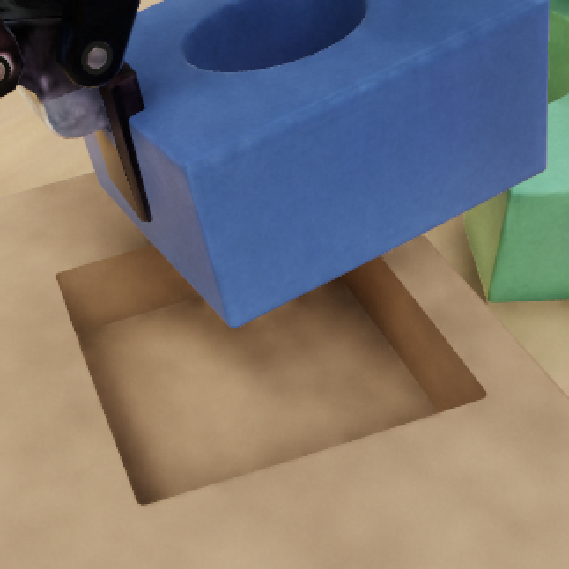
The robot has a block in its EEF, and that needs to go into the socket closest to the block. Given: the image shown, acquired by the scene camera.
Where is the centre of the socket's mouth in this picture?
[248, 327]
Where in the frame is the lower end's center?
[297, 178]
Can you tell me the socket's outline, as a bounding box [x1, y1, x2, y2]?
[53, 193, 493, 509]
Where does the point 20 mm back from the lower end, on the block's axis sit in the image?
[283, 102]
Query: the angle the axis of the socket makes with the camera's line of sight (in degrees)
45
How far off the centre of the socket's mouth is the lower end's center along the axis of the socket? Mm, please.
22.5 mm
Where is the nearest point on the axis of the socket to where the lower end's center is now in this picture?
[245, 253]
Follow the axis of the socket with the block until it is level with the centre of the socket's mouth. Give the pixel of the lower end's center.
[297, 252]
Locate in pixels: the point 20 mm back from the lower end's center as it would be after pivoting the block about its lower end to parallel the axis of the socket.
[298, 103]
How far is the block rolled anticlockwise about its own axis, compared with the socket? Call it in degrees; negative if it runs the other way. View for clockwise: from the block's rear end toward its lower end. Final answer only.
8
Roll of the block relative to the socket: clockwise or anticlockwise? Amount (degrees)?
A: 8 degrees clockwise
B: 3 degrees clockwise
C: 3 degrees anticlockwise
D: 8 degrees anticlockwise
D
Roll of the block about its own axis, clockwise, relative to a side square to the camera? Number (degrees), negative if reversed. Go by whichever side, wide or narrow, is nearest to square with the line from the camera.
-25
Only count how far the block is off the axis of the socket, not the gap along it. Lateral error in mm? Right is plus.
11.9 mm
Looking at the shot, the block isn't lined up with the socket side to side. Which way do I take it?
Left
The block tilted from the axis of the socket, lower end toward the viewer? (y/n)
yes
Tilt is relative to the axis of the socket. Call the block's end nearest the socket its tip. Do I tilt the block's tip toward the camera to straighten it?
No.
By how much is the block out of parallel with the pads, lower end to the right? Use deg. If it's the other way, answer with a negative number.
0
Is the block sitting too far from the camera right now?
Yes
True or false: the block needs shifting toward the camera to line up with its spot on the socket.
True
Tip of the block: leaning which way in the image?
Right
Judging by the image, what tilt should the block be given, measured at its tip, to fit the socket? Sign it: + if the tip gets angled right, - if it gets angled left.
-9°
